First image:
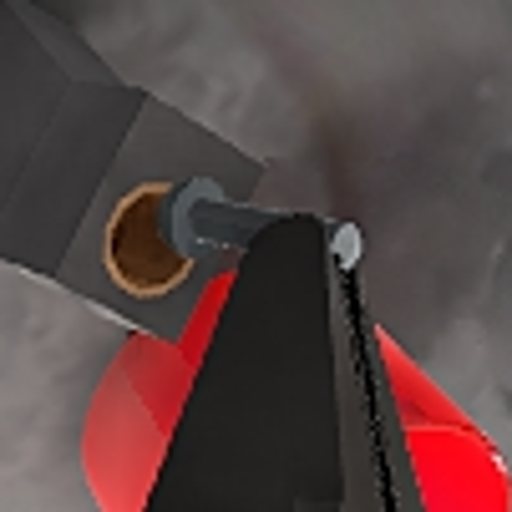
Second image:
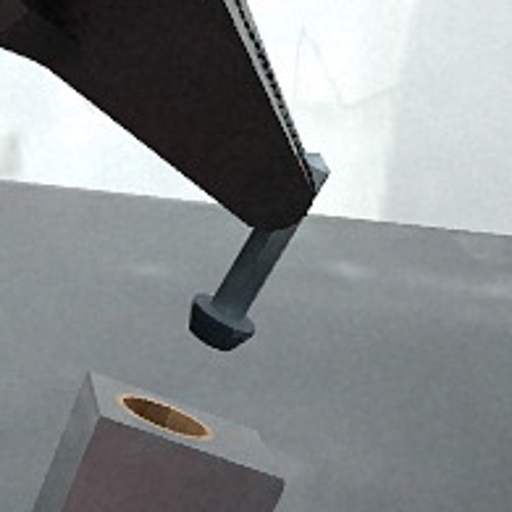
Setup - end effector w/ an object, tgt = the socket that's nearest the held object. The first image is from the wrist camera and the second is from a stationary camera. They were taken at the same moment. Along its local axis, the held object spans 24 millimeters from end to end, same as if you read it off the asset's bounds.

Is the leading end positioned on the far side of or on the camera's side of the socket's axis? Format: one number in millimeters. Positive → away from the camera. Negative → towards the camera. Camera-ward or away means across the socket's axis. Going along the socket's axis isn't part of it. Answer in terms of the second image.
+5
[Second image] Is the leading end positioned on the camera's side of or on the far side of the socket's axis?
Far side
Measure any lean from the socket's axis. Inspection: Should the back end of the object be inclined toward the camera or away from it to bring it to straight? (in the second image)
The back end should be inclined 9° away from the camera.
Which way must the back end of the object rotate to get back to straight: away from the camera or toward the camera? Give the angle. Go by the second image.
Away from the camera, 9°
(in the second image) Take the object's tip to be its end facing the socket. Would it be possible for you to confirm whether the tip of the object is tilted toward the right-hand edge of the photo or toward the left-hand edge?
It is tilted toward the left-hand edge.
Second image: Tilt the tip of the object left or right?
Right
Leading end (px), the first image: (172, 213)
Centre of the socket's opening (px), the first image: (152, 240)
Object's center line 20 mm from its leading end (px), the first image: (325, 243)
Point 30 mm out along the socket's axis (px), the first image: (322, 291)
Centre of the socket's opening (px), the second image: (165, 416)
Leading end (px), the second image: (208, 341)
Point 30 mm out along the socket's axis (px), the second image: (275, 152)
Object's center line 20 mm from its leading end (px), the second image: (301, 183)
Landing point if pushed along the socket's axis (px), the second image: (179, 411)
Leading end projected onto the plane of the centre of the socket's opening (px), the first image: (131, 202)
